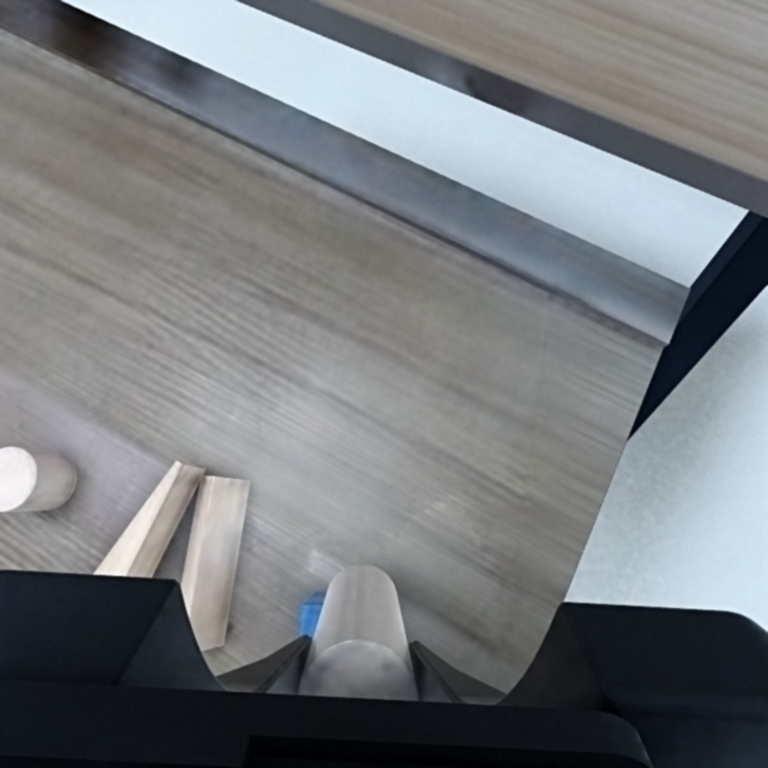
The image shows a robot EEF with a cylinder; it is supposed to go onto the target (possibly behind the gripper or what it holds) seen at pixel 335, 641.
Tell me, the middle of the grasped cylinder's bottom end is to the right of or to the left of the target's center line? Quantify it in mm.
right, 11 mm
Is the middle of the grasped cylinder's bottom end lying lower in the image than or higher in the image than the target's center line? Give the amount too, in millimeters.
higher, 17 mm
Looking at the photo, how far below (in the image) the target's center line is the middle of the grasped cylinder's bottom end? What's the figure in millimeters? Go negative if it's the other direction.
-17
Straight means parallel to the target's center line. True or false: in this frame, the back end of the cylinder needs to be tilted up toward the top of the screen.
True
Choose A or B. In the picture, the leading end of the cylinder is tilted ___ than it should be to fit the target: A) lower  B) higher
B
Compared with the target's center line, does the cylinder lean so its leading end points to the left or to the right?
left
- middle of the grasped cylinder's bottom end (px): [361, 600]
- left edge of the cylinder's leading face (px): [325, 601]
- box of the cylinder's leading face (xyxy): [326, 563, 397, 638]
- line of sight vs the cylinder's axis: 15°
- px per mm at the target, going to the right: 2.4
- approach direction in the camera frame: [0.04, 0.23, 0.97]
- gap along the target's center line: 5 mm
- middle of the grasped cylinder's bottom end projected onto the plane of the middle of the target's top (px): [362, 598]
